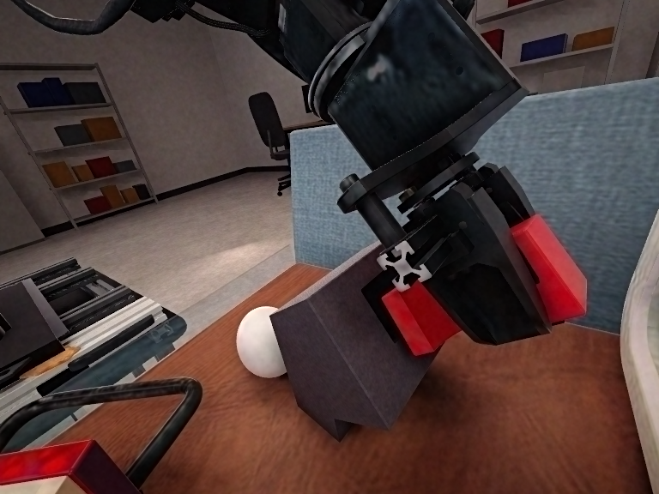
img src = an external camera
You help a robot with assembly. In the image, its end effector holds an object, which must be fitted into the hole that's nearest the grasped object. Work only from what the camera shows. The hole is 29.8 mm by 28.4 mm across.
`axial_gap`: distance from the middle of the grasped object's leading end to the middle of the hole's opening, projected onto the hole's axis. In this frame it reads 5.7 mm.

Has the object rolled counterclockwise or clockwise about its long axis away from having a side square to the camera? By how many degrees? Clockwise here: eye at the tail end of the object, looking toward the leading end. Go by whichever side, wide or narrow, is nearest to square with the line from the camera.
12.3° counterclockwise
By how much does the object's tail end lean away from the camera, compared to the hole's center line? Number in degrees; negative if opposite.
4.8
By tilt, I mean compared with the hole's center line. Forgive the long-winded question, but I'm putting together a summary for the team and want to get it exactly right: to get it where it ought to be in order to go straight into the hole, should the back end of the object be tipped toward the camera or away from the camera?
Toward
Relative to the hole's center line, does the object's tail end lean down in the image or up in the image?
up
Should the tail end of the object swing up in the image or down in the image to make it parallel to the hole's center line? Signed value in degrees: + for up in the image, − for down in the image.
-6.3
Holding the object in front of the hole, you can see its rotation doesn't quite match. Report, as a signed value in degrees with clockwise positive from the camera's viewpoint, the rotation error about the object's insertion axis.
+7.9 degrees
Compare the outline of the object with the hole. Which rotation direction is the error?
Clockwise
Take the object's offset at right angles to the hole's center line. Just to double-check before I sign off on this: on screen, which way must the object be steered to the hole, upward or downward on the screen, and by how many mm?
Upward, 7.9 mm
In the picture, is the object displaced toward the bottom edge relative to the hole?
Yes
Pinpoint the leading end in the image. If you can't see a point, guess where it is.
(412,313)
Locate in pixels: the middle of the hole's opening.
(394,299)
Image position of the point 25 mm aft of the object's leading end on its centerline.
(460,294)
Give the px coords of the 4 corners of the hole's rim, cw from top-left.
(360,290), (394,260), (424,307), (394,344)
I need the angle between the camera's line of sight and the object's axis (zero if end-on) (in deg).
54.3
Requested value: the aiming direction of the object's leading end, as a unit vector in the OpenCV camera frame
[-0.57, 0.46, 0.69]
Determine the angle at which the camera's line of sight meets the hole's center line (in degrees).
47.0
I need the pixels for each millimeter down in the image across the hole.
2.2
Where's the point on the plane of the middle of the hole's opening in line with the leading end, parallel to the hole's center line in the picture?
(403,315)
